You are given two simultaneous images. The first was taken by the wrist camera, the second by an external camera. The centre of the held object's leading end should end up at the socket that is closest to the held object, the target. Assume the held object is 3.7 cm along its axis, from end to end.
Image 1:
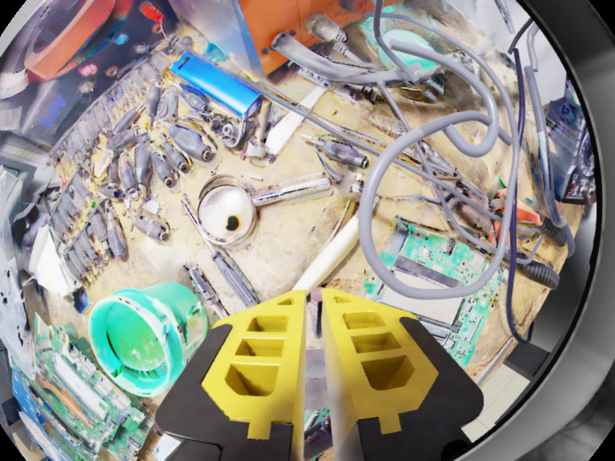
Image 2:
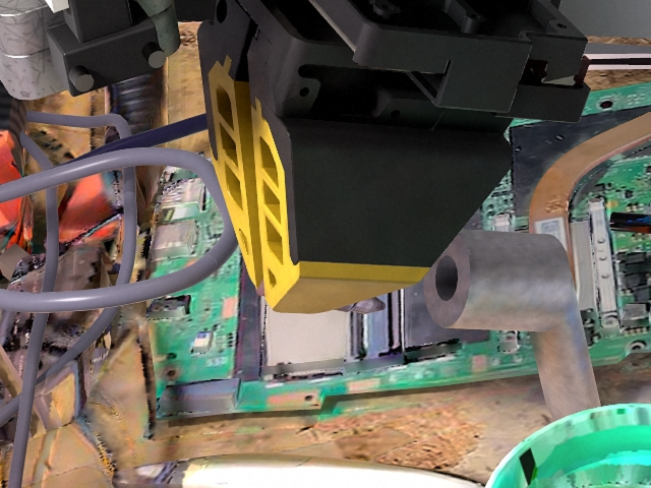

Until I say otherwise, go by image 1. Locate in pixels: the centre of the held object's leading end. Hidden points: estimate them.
(318, 337)

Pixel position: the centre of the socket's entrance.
(316, 368)

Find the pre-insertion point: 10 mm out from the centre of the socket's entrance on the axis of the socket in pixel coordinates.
(317, 359)

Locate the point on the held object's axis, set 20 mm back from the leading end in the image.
(318, 317)

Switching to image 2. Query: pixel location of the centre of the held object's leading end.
(383, 306)

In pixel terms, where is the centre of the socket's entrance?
(446, 278)

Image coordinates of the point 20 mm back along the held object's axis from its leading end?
(318, 293)

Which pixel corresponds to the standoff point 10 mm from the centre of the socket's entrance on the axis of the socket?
(412, 276)

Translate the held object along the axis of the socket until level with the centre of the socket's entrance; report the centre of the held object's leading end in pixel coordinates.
(436, 308)

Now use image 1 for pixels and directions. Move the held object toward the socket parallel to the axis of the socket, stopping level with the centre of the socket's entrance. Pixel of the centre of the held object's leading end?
(316, 354)

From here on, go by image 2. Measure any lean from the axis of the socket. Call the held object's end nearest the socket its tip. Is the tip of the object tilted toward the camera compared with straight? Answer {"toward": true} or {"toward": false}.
{"toward": false}

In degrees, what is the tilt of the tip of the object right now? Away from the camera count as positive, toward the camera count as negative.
+7°

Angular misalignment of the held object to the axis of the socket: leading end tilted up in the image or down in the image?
Down

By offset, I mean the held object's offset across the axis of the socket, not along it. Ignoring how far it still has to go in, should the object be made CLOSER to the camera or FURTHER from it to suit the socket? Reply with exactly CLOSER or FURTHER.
CLOSER

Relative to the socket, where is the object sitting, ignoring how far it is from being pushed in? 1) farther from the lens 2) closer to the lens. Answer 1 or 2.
1

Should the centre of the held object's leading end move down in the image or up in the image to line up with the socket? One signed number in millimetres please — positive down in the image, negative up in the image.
-8
